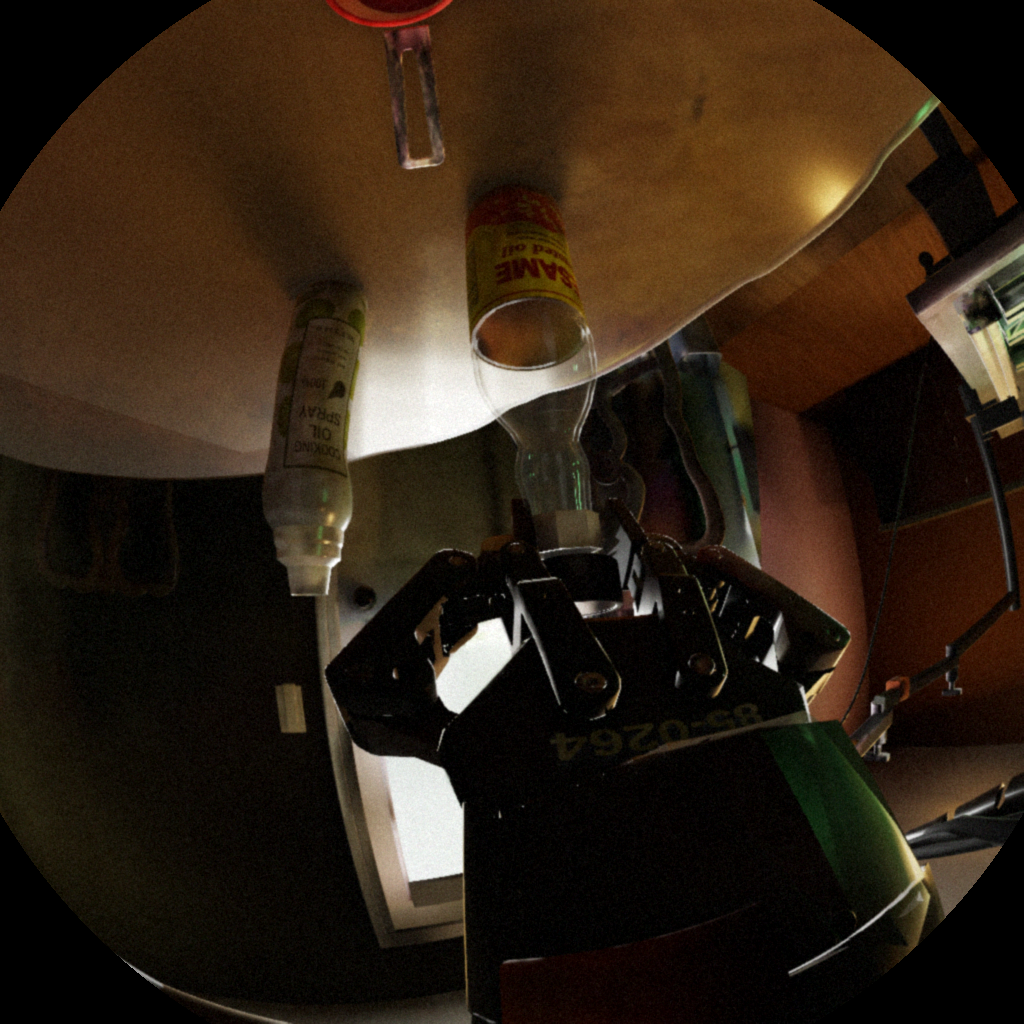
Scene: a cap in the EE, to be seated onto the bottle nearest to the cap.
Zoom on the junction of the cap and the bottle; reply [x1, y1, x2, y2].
[490, 480, 660, 650]
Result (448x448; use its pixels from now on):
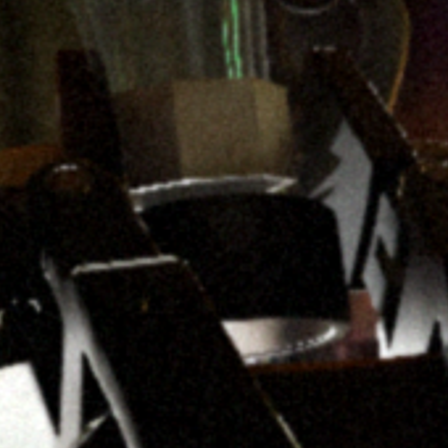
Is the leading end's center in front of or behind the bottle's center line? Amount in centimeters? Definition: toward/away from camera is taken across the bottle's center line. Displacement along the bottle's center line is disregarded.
Unclear from this view: somewhere between 0.30 cm in front and 1.00 cm behind. A closer look or another angle would help.
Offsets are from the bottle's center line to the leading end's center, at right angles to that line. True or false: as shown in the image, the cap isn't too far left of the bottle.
True
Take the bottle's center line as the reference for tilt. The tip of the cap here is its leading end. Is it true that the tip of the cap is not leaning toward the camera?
Yes
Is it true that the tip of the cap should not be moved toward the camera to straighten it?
No
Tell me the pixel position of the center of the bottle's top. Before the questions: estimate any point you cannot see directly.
(194, 193)
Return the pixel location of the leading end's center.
(217, 228)
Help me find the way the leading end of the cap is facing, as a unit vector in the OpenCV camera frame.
[-0.04, -0.91, 0.41]
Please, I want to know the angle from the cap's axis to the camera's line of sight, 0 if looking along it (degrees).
74 degrees
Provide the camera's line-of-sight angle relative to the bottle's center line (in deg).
83 degrees
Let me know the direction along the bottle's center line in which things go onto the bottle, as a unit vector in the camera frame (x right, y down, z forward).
[-0.09, -0.97, 0.24]
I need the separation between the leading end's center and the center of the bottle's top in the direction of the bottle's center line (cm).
0.54 cm
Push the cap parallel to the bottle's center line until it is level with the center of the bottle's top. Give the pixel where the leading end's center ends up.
(212, 191)
